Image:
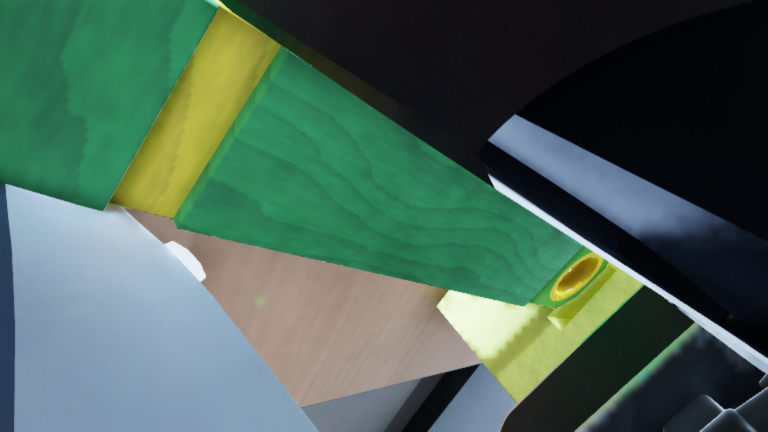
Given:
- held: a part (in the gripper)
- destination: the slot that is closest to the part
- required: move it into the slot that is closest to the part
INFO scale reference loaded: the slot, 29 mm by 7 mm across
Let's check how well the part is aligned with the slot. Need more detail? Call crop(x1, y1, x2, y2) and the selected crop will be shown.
crop(380, 120, 650, 390)
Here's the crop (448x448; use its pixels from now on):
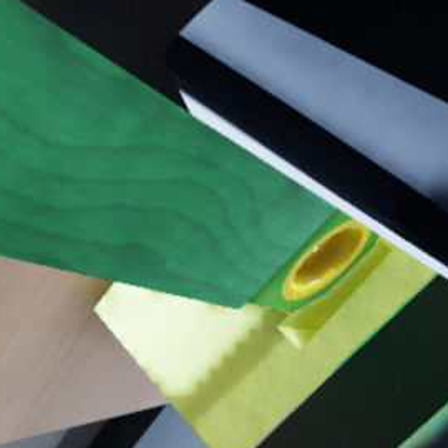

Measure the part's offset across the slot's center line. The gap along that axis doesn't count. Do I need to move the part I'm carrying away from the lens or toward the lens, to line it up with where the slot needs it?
I need to move it away from the lens.

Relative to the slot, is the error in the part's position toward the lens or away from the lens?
Toward the lens

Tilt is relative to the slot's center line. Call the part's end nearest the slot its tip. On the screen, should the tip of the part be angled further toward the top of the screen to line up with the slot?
Yes

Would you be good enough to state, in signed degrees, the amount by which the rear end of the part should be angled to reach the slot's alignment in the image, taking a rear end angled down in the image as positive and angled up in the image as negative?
+4°
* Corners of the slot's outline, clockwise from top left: (365, 227), (392, 249), (300, 350), (277, 327)
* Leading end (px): (340, 259)
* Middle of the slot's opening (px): (332, 290)
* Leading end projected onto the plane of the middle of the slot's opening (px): (345, 261)

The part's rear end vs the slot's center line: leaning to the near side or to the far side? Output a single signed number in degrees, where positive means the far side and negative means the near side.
-1

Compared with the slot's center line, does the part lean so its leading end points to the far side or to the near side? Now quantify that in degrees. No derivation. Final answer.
1° to the far side

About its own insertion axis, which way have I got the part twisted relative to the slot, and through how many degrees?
Clockwise, through 2 degrees.

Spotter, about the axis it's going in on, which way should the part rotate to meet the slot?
Counterclockwise
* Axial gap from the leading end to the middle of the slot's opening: 3.4 mm
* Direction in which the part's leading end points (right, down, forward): [0.64, 0.23, 0.73]
